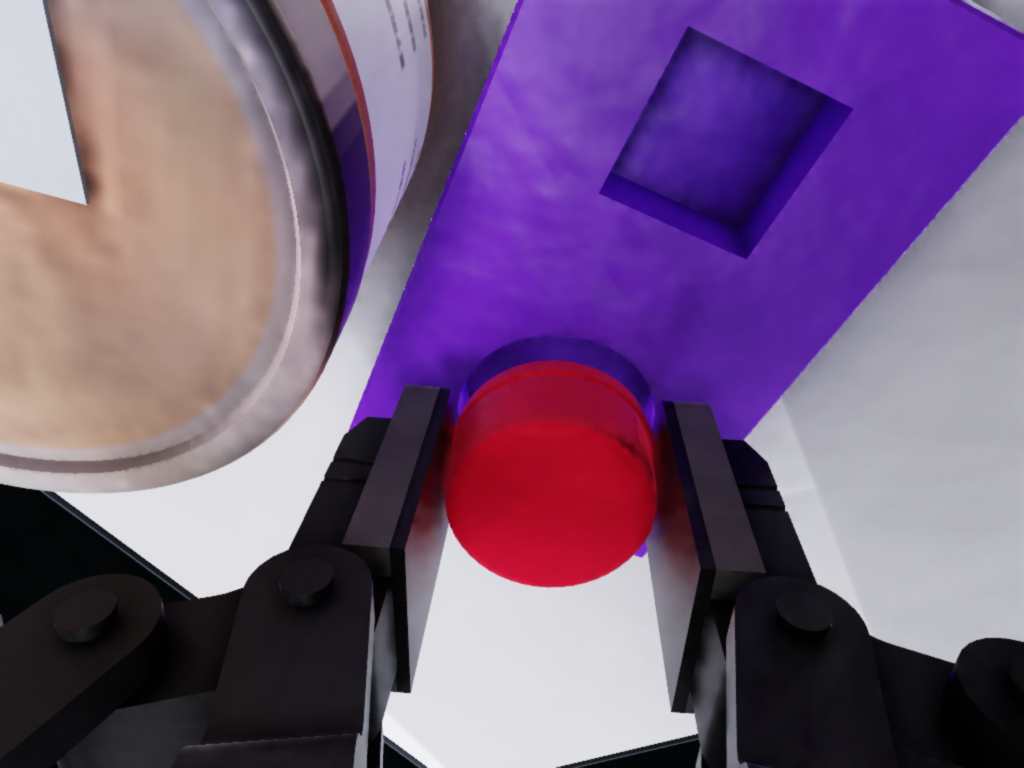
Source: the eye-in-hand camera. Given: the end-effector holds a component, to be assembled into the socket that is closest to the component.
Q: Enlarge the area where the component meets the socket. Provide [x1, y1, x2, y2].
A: [270, 220, 730, 680]
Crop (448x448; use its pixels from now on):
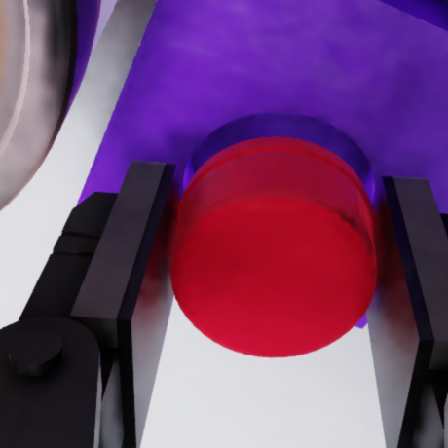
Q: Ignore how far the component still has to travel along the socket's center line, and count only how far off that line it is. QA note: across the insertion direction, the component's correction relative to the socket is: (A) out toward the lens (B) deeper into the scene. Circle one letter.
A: B
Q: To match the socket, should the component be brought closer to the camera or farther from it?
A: Farther
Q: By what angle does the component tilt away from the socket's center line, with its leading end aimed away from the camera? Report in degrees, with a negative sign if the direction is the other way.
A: +8.5
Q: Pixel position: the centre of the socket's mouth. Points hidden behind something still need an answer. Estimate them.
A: (277, 192)
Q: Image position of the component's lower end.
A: (274, 223)
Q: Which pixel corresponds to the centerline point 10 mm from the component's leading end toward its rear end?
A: (272, 262)
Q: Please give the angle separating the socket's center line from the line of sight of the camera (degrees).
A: 40.5°
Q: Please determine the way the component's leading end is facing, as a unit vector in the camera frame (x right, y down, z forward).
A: [0.07, -0.49, 0.87]
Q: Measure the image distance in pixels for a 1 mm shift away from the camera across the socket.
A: 4.5
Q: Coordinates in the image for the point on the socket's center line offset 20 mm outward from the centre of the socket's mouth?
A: (271, 278)
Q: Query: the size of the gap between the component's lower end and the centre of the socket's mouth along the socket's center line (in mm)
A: 11.7 mm
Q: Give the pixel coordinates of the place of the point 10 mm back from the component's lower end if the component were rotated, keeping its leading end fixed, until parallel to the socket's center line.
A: (271, 270)
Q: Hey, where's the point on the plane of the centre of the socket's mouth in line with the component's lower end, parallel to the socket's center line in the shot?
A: (278, 175)
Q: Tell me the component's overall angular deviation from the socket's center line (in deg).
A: 8.5°
